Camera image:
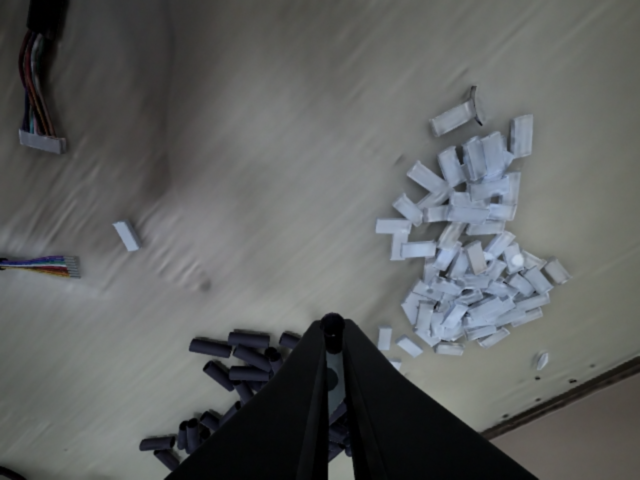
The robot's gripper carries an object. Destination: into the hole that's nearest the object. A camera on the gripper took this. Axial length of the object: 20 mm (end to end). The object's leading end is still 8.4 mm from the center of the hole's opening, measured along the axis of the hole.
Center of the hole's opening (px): (325,376)
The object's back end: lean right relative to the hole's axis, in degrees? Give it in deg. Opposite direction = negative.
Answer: -0.9
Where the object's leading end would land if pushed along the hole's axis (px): (333,348)
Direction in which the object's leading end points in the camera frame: [0.06, 0.55, 0.83]
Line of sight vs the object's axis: 12.7°
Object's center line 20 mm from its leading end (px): (332,325)
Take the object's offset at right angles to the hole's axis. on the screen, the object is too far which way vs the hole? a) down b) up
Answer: b
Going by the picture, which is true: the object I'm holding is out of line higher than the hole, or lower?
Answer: higher
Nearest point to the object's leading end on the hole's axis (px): (324,373)
